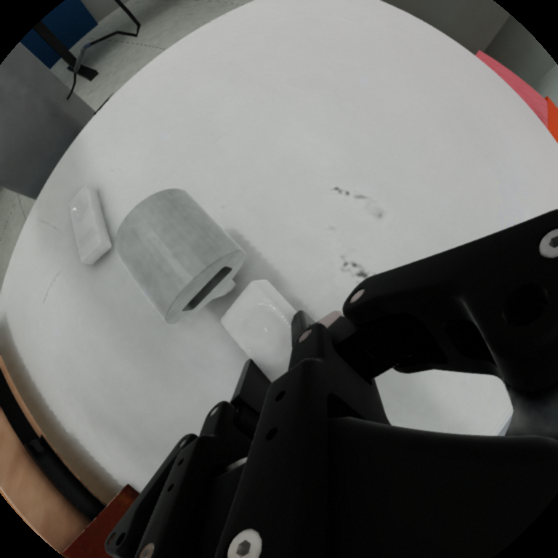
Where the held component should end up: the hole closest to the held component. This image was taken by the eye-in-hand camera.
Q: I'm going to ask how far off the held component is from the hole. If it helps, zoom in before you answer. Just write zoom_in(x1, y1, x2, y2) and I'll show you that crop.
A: zoom_in(140, 240, 300, 400)
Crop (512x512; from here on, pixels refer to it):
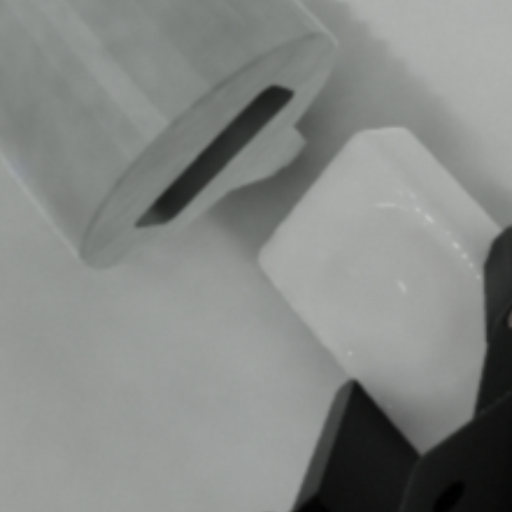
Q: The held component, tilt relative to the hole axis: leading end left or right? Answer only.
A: Right
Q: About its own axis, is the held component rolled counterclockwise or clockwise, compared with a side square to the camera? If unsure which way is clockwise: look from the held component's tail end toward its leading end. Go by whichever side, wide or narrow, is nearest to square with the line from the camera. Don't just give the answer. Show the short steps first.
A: Across its leading end, its midline runs from x=275, y=248 to x=380, y=121
Square to the camera, that would run from x=254, y=248 to x=395, y=129
So it's rolled about 29° counterclockwise
Answer: Counterclockwise
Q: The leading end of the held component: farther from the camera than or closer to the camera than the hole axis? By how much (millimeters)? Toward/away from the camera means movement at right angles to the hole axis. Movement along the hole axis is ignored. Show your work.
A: Leading end at x=324, y=188, hole at x=215, y=158
Gap along the axis ≈ 14.4 mm
Pushed straight in, it lands at x=263, y=123
Its miss has a component of 6.9 px farther from the camera
Scale that way ≈ 1.5 px/mm
Offset = 6.9 / 1.5 = 4.6 mm
Answer: Farther, 4.6 mm
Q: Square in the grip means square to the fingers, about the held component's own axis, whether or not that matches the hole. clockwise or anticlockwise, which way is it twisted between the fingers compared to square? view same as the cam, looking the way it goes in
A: anticlockwise
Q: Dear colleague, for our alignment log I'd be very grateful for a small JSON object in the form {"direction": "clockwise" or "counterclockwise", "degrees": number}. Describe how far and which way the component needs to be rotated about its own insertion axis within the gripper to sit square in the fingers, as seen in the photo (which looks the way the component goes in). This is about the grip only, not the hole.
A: {"direction": "clockwise", "degrees": 12}
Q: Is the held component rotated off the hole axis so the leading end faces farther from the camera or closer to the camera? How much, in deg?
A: Farther, 12°
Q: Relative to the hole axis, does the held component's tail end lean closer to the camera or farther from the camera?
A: Closer
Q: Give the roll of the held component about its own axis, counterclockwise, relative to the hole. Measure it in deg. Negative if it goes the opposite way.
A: +19
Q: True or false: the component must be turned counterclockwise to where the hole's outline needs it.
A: False
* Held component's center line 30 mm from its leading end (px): x=450, y=333
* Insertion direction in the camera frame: [-0.70, -0.71, 0.07]
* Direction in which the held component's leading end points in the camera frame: [-0.66, -0.70, 0.29]
